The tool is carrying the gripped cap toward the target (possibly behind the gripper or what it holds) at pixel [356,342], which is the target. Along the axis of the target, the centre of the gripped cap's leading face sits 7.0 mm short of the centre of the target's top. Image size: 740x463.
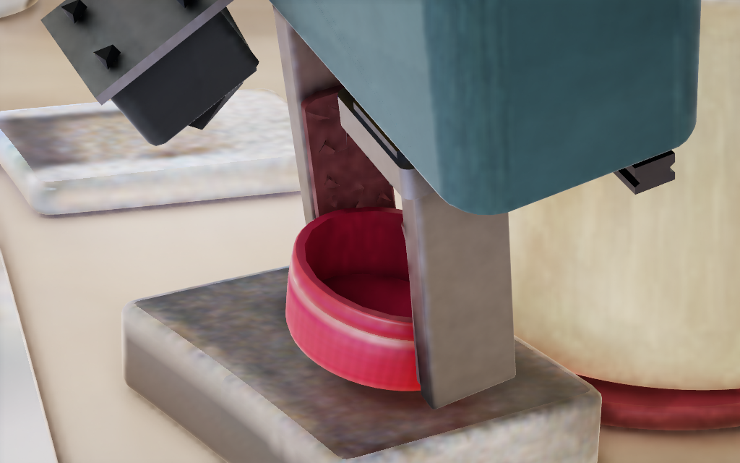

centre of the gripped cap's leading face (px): [382, 335]
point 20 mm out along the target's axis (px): [359, 251]
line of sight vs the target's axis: 66°
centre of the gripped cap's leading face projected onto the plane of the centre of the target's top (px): [381, 367]
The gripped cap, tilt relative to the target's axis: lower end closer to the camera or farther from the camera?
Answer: farther
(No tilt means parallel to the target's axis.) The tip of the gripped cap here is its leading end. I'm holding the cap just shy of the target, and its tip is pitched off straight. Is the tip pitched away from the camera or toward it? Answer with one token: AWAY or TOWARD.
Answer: AWAY
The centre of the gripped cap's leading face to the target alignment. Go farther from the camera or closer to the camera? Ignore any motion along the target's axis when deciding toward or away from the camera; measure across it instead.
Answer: farther
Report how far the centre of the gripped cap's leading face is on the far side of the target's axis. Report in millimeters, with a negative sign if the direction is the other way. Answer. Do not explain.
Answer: -11.9
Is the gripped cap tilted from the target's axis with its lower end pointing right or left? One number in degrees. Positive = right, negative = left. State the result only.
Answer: -9
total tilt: 14°
